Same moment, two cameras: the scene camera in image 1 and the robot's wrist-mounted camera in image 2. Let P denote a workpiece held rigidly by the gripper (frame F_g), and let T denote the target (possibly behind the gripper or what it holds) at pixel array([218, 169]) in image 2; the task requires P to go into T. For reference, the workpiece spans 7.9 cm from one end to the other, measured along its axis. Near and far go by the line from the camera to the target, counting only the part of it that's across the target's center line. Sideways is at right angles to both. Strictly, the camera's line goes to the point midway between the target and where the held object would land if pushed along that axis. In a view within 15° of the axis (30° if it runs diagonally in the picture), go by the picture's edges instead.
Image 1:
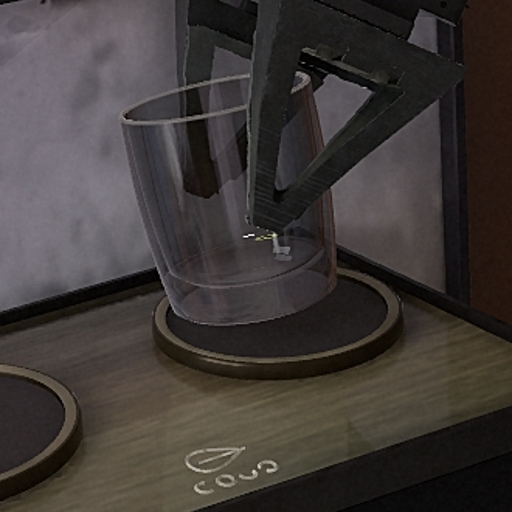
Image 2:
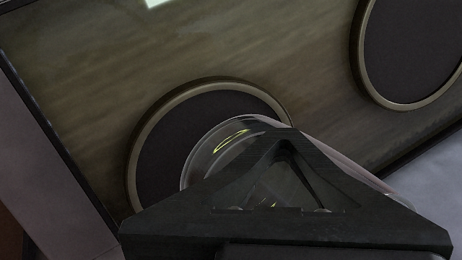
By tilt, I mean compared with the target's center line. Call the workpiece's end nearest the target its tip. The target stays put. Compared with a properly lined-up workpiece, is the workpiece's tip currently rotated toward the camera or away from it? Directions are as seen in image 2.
The tip is rotated 8° toward the camera.
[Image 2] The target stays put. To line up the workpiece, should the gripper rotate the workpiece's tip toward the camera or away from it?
Rotate the tip 8° away from the camera.
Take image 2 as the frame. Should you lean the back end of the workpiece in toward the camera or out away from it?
toward
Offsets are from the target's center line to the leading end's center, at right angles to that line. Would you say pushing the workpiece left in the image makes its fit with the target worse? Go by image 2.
No
